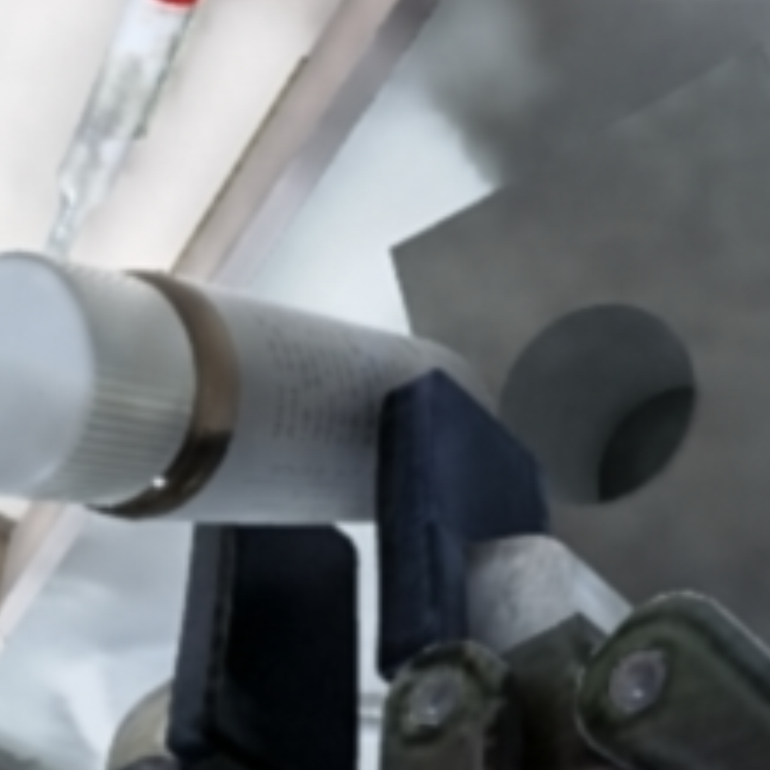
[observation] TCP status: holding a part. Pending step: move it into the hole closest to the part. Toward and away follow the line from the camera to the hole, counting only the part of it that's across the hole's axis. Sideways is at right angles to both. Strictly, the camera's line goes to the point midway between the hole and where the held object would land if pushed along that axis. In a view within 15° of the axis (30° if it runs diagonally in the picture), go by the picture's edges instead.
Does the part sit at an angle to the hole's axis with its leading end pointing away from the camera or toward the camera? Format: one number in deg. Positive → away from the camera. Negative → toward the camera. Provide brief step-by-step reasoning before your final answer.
Leading end at (416, 431)
50 mm back along its center line: (186, 402)
If it were straight, that would be at (176, 280)
The difference has a component of 68.0 px toward the camera
At about 7.02 px/mm, that's 68.0 / 7.02 = 9.7 mm
Its rear end leans asin(9.7 / 50) = 11° that way, so its leading end points away from the camera
=> 11

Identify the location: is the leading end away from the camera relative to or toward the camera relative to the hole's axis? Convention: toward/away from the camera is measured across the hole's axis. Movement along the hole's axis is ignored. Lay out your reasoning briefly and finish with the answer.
Leading end at (416, 431), hole at (593, 402)
Gap along the axis ≈ 17.0 mm
Pushed straight in, it lands at (476, 467)
Its miss has a component of 58.3 px away from the camera
Scale that way ≈ 6.16 px/mm
Offset = 58.3 / 6.16 = 9.5 mm
=> away

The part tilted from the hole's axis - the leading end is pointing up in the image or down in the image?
up

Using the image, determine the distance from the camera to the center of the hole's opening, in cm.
18.7 cm

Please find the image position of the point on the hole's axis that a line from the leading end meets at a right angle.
(541, 361)
